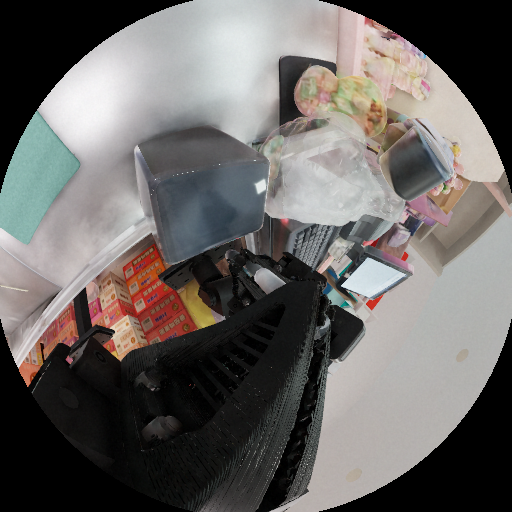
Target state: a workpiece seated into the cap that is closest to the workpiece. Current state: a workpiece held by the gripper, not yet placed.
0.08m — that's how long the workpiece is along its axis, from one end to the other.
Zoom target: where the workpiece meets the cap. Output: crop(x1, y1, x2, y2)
crop(180, 210, 280, 310)
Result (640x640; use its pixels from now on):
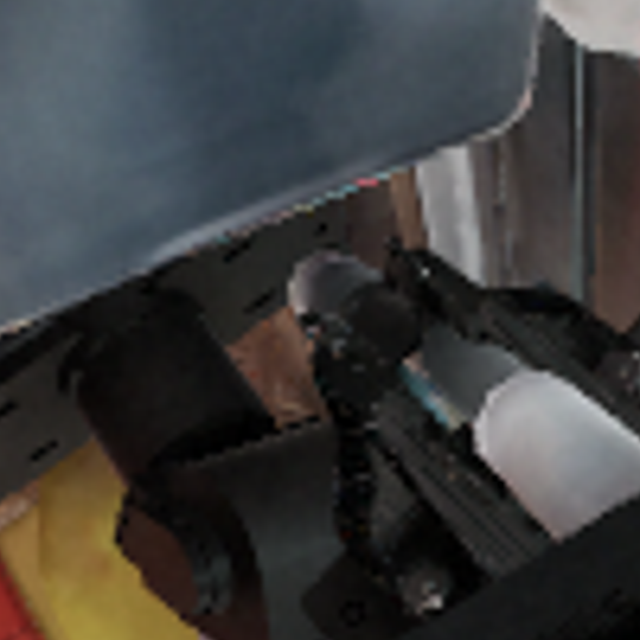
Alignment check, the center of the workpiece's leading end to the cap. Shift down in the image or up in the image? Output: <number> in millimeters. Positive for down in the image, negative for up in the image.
-1.6
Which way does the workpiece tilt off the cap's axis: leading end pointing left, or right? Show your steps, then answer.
Leading end at (452, 352)
30 mm back along its center line: (550, 446)
If it were straight, that would be at (570, 427)
The difference has a component of 18.9 px left
At about 10.35 px/mm, that's 18.9 / 10.35 = 1.8 mm
Its tail end leans asin(1.8 / 30) = 3° that way, so its leading end points right
So: right
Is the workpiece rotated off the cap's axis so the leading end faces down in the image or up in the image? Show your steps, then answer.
Leading end at (452, 352)
30 mm back along its center line: (550, 446)
If it were straight, that would be at (570, 427)
The difference has a component of 16.5 px down in the image
At about 10.79 px/mm, that's 16.5 / 10.79 = 1.5 mm
Its tail end leans asin(1.5 / 30) = 3° that way, so its leading end points up in the image
So: up
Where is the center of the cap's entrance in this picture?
(381, 328)
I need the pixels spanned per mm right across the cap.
8.3
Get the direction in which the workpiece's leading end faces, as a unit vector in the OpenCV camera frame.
[-0.31, -0.23, 0.92]
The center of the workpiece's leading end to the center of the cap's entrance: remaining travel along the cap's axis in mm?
7.4 mm
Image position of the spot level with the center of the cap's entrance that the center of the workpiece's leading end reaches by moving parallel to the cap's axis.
(430, 338)
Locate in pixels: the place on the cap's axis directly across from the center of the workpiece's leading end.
(401, 342)
